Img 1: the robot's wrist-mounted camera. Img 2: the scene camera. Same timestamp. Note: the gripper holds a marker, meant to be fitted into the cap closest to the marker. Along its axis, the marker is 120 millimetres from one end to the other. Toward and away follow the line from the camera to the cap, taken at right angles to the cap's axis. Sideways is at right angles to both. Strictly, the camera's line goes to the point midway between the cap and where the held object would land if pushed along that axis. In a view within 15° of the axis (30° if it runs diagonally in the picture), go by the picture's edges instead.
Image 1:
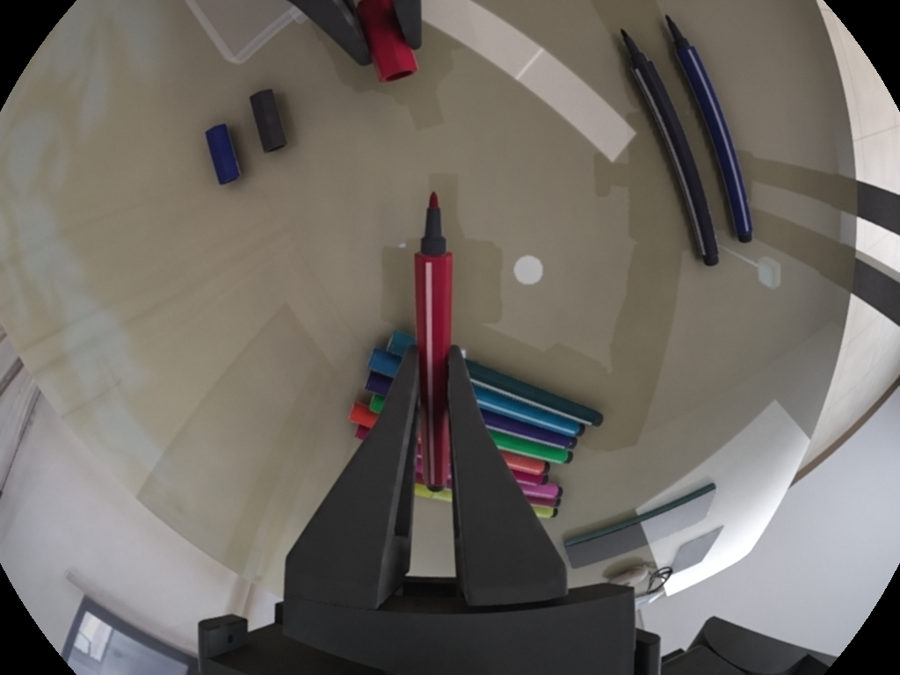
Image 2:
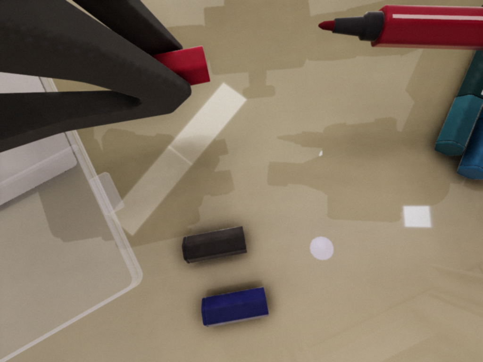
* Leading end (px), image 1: (433, 191)
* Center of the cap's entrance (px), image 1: (398, 75)
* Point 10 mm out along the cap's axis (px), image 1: (408, 107)
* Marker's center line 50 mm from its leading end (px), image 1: (434, 351)
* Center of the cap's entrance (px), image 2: (206, 63)
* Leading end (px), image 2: (318, 25)
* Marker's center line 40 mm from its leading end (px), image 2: (456, 28)
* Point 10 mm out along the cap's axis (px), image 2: (236, 57)
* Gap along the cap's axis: 35.3 mm
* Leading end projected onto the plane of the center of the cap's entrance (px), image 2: (203, 47)
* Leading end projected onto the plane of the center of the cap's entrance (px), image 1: (395, 70)
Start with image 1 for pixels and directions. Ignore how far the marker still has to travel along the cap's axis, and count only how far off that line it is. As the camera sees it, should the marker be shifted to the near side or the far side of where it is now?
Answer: the far side
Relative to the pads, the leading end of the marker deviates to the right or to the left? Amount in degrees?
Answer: 0 degrees
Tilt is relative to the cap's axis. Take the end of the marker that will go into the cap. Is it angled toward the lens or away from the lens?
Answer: Away from the lens
